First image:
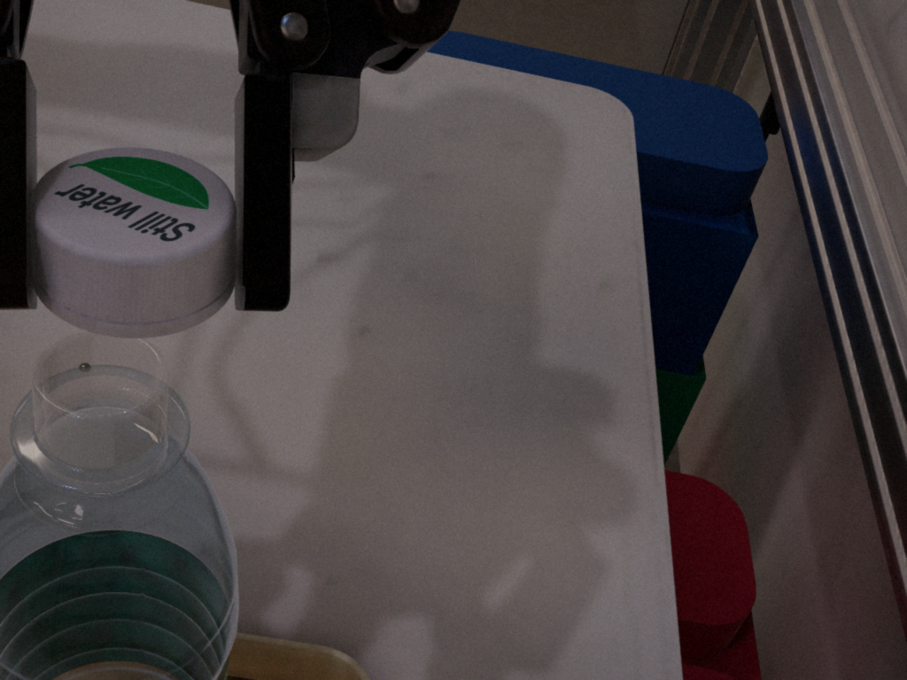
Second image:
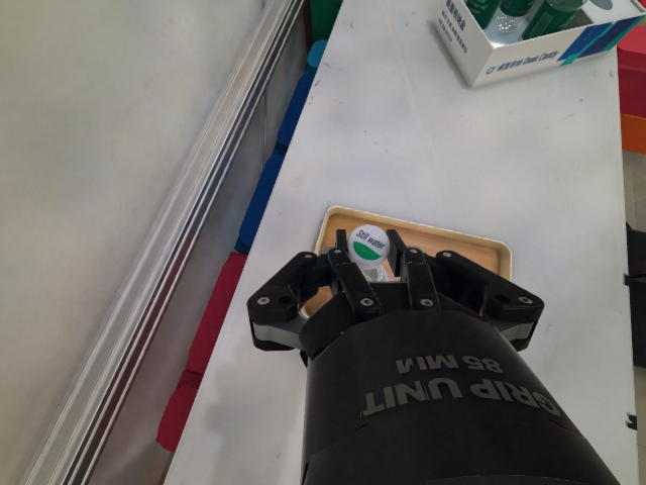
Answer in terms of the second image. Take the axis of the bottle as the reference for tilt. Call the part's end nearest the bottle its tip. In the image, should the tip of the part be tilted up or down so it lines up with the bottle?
down
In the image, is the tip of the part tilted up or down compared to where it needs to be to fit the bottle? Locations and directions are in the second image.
up
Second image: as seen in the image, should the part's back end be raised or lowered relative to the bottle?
it should be raised.
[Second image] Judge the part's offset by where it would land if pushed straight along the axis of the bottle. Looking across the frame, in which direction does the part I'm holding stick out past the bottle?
To the left.
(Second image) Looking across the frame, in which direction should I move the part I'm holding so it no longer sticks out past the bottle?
To the right.
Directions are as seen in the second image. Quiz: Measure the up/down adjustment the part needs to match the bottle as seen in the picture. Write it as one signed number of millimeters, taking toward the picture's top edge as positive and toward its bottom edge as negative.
-11 mm
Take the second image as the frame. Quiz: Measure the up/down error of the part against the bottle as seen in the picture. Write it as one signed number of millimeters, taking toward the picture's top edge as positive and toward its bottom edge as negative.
+11 mm
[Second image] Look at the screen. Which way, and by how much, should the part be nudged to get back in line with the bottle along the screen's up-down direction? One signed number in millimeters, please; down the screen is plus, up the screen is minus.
+11 mm
